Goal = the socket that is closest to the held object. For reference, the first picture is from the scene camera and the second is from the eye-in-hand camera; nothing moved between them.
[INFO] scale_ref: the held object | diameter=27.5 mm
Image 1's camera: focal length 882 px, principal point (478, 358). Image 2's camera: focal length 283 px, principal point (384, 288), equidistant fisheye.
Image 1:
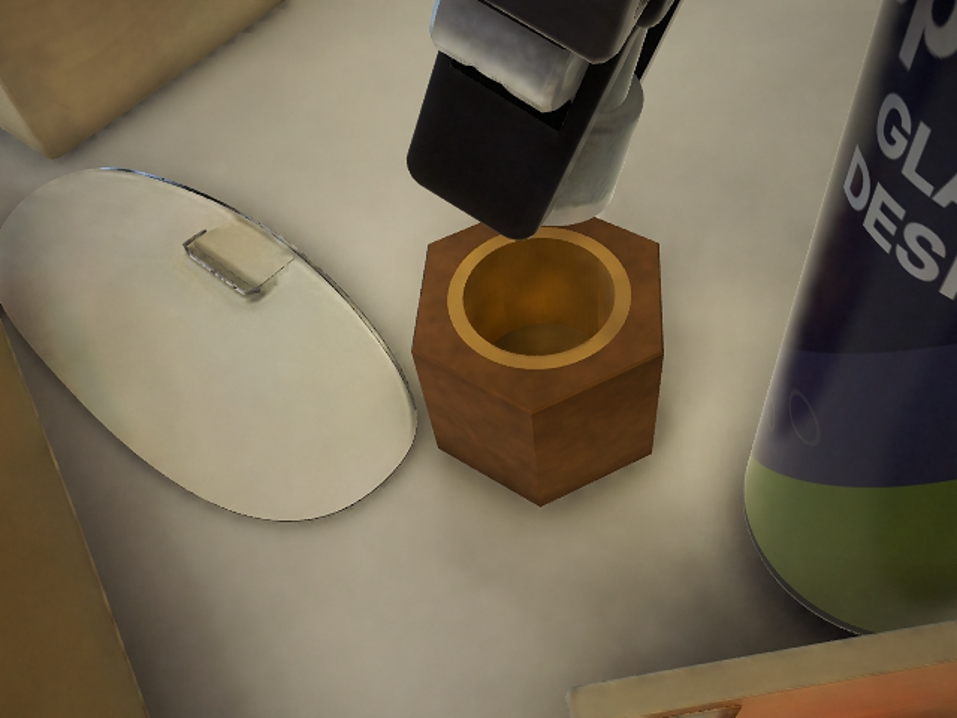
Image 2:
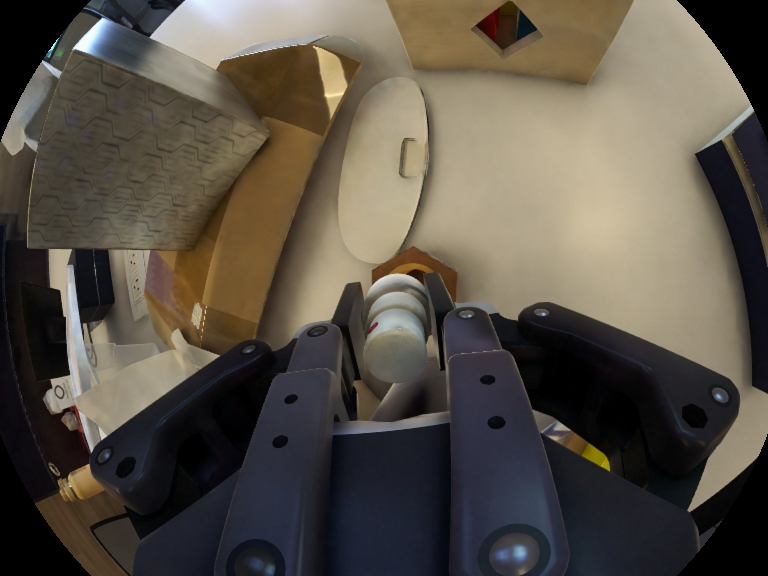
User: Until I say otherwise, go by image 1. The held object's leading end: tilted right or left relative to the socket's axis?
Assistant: Left
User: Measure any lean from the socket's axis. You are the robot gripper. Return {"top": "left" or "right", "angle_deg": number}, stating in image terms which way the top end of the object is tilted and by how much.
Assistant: {"top": "right", "angle_deg": 16.5}
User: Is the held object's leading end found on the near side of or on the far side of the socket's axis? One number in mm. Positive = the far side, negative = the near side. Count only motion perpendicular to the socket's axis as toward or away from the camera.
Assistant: 0
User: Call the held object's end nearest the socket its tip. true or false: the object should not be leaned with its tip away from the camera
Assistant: false
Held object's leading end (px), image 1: (531, 170)
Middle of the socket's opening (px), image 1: (538, 293)
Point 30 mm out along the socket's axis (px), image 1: (530, 177)
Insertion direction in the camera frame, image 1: [0.10, 0.58, 0.81]
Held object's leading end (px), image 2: (397, 305)
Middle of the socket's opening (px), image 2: (412, 296)
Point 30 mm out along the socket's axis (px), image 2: (399, 303)
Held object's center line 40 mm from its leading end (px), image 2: (397, 348)
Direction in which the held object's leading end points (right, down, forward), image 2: [0.05, -0.26, 0.97]
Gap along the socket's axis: 32 mm
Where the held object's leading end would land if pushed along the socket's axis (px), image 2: (412, 297)
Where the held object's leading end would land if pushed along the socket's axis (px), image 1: (539, 295)
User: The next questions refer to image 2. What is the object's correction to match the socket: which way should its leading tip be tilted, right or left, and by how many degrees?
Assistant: Right, 13.7 degrees
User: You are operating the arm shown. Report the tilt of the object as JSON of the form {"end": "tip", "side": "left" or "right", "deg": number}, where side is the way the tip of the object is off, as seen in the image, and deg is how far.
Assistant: {"end": "tip", "side": "left", "deg": 13.7}
